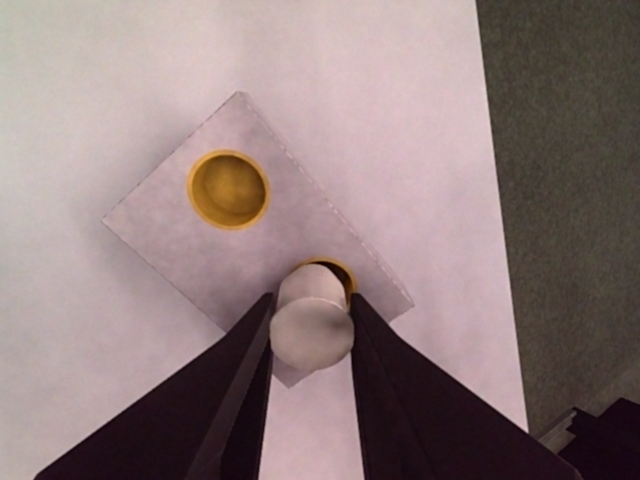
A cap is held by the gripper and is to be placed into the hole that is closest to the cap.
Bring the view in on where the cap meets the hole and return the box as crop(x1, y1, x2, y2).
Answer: crop(240, 220, 410, 390)
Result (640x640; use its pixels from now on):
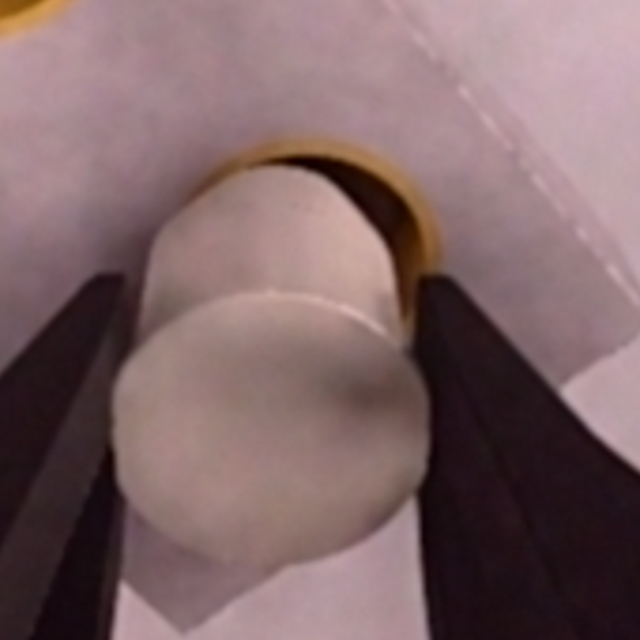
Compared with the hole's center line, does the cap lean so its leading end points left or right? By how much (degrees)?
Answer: 0°
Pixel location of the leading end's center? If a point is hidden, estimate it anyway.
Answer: (270, 276)
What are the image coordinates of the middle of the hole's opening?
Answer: (304, 264)
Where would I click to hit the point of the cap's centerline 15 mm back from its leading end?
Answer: (269, 360)
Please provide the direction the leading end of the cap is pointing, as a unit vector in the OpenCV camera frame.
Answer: [-0.02, -0.36, 0.93]
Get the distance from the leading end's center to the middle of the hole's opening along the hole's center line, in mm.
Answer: 2.3
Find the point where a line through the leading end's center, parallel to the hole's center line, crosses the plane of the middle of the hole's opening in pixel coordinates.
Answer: (270, 264)
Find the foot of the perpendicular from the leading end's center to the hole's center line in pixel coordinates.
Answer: (305, 276)
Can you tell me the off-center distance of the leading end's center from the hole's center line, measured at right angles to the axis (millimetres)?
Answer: 3.5
